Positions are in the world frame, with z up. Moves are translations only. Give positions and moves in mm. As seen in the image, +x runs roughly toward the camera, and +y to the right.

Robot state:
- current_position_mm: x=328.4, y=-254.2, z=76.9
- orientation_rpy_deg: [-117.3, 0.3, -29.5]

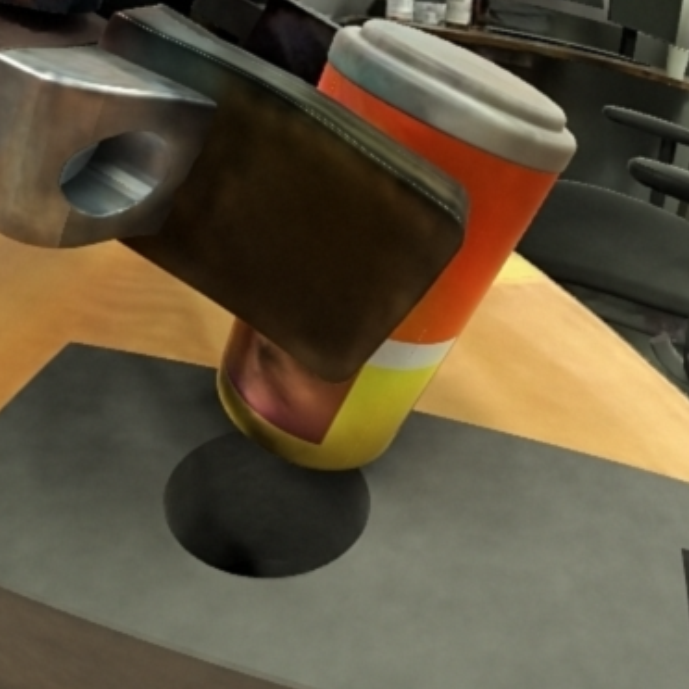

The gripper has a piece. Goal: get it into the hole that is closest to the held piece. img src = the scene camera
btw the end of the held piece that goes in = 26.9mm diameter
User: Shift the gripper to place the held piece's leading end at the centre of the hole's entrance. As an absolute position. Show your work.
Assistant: Now at x=328.4, y=-254.2, z=76.9
Move by x=13.1, y=-6.8, z=-5.5
x: 328.4 + 13.1 = 341.5
y: -254.2 - 6.8 = -261.0
z: 76.9 - 5.5 = 71.4
Answer: x=341.5, y=-261.0, z=71.4

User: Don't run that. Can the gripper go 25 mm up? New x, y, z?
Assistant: x=328.4, y=-254.2, z=101.9
